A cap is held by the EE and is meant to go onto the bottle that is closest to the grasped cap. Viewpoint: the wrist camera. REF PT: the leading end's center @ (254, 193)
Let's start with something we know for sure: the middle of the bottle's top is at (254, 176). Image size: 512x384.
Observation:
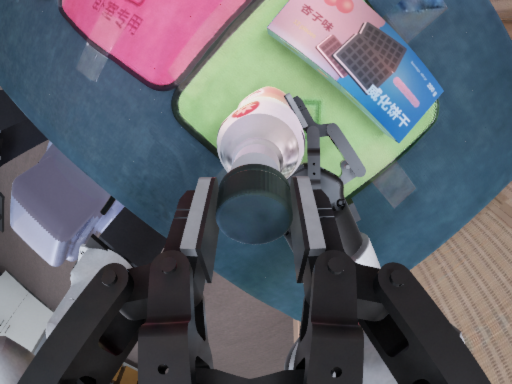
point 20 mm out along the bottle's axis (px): (251, 194)
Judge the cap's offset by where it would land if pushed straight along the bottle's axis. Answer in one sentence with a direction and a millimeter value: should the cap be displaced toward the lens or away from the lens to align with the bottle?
It should be displaced 3.8 mm away from the lens.
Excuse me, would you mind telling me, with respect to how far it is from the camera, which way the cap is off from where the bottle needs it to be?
Too near the camera
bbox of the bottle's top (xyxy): [230, 152, 279, 198]
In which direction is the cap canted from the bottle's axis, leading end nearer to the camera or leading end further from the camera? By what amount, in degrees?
nearer, 10.5 deg
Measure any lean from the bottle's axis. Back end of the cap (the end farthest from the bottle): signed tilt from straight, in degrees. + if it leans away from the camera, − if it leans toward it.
10.5°
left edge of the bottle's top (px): (230, 172)
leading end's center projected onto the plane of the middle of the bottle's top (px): (258, 170)
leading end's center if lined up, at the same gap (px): (250, 199)
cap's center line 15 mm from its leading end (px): (254, 217)
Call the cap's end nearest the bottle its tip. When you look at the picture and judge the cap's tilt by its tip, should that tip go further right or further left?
The tip should go further right.
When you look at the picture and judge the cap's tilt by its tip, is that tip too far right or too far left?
The tip is too far left.
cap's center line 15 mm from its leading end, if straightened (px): (251, 211)
